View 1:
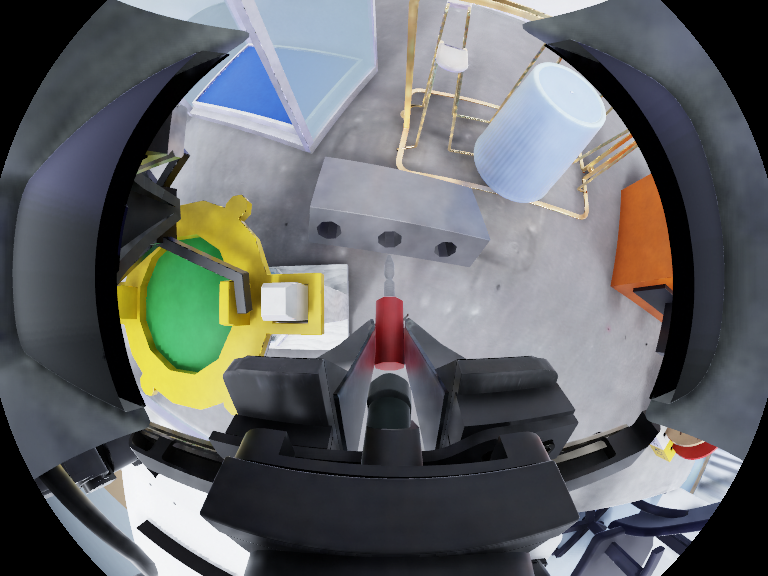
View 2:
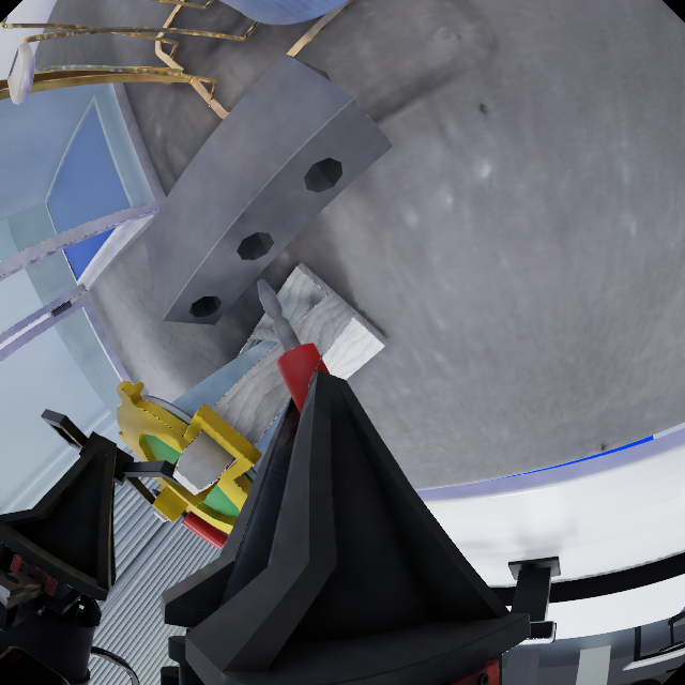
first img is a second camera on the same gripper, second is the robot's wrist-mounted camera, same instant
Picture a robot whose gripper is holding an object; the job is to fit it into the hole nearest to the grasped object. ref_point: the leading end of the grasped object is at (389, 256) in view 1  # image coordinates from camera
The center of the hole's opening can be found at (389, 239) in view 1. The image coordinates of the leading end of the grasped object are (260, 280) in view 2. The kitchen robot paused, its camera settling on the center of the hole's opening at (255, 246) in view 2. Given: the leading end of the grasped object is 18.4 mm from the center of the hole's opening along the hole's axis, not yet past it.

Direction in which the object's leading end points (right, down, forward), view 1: [0.01, -0.84, 0.55]

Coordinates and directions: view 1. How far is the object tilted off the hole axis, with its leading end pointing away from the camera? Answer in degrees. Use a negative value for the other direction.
-1

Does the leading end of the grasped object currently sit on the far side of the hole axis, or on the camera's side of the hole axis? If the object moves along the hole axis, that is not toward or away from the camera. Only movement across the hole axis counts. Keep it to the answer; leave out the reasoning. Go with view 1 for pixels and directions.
Camera's side

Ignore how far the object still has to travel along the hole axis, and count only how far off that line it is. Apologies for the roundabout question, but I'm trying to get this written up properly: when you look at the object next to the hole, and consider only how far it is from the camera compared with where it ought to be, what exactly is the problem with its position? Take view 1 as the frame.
It's too close to the camera
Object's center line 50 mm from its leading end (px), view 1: (389, 334)
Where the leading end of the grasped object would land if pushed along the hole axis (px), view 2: (244, 247)
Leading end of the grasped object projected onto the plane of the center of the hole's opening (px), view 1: (388, 234)

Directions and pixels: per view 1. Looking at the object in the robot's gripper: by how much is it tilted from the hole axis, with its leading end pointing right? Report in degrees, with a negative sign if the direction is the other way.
+1
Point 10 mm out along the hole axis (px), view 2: (264, 263)
